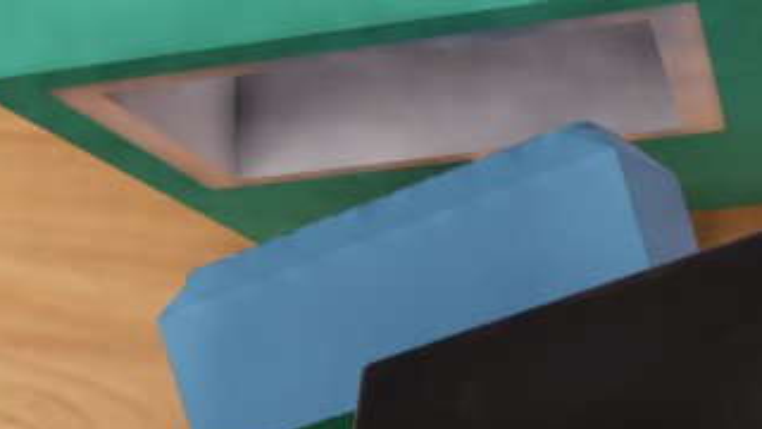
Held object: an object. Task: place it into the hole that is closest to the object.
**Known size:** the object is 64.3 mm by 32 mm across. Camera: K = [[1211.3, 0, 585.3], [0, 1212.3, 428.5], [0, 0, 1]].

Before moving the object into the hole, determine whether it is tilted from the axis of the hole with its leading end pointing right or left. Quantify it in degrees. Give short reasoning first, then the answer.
Leading end at (413, 209)
10 mm back along its center line: (435, 281)
If it were straight, that would be at (416, 283)
The difference has a component of 19.3 px right
At about 7.62 px/mm, that's 19.3 / 7.62 = 2.5 mm
Its back end leans asin(2.5 / 10) = 14° that way, so its leading end points left
Answer: left, 14 degrees
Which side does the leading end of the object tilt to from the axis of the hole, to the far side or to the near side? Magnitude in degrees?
near side, 5 degrees
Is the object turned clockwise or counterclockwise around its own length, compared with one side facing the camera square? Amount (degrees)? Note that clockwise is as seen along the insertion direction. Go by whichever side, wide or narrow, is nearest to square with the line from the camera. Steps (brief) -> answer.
Across its leading end, its midline runs from (228, 279) to (621, 131)
Square to the camera, that would run from (193, 272) to (627, 148)
So it's rolled about 22° counterclockwise
Answer: counterclockwise, 22 degrees
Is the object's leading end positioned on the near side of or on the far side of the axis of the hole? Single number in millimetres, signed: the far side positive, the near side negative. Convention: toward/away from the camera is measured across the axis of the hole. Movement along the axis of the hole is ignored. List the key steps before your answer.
Leading end at (413, 209), hole at (412, 111)
Gap along the axis ≈ 12.0 mm
Pushed straight in, it lands at (410, 122)
Its miss has a component of 10.3 px to the far side
Scale that way ≈ 2.79 px/mm
Offset = 10.3 / 2.79 = 3.7 mm
Answer: 3.7
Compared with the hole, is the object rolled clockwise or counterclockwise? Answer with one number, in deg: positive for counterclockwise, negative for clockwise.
8
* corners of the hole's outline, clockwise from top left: (99, 93), (648, 19), (684, 127), (236, 180)
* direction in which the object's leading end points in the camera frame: [-0.29, -0.96, -0.01]
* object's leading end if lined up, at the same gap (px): (415, 201)
